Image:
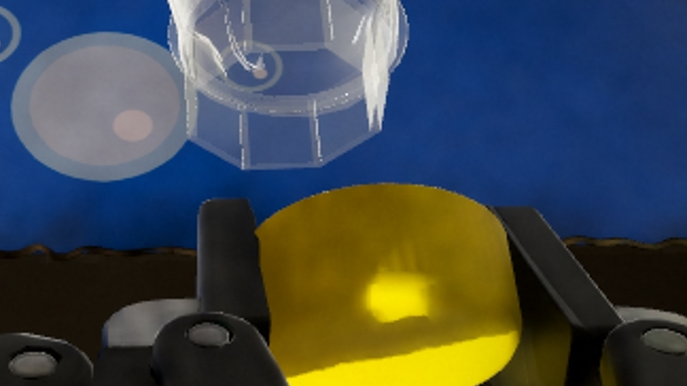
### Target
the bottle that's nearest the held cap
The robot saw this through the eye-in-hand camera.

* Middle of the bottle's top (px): [285, 111]
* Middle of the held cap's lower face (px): [373, 253]
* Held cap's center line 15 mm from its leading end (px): [384, 352]
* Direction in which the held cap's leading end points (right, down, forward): [0.00, -0.85, 0.53]
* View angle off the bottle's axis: 51°
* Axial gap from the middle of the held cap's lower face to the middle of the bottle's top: 22.7 mm
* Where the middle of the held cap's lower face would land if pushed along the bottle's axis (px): [357, 121]
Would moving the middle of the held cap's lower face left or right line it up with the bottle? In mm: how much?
Left, 10.0 mm
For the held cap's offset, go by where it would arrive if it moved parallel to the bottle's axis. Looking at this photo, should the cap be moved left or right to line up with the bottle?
It should be moved left.
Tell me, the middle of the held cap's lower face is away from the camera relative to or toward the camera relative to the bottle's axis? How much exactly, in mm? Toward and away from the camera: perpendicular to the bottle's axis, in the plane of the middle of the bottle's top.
Away, 4.3 mm
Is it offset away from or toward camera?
Away
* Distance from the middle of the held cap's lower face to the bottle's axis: 10.9 mm
